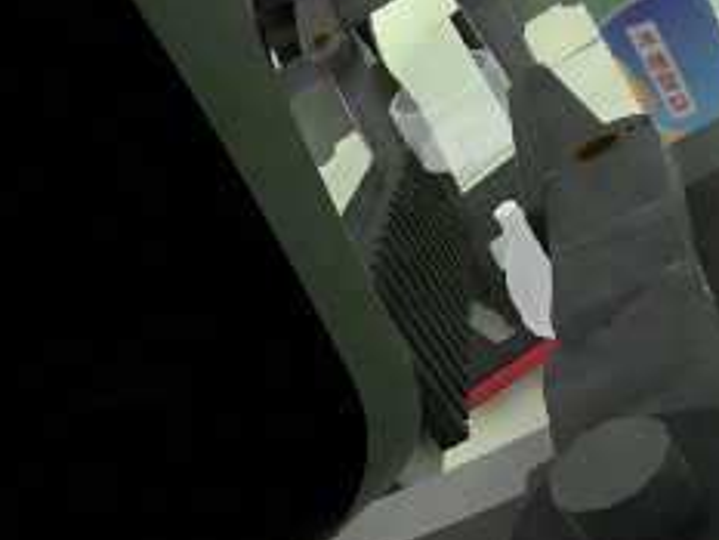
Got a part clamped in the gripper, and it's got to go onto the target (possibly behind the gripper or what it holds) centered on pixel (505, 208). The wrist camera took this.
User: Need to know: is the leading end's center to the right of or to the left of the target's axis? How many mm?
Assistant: 2.0 mm right
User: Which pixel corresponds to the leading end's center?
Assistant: [486, 161]
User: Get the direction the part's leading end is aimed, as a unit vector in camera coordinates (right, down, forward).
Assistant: [0.43, 0.78, 0.46]
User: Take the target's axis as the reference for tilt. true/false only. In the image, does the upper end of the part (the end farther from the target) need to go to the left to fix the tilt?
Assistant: true
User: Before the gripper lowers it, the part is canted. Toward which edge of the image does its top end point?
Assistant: Right
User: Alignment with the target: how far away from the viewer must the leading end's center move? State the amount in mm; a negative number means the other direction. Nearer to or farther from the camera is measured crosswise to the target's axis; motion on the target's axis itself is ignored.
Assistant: 6.4
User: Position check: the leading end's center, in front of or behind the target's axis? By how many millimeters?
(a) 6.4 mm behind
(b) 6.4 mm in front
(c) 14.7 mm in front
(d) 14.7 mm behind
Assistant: b
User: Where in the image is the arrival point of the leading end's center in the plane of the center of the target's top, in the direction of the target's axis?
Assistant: [524, 216]
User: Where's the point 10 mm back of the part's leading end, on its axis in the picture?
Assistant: [459, 115]
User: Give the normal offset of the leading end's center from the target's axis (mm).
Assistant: 6.7
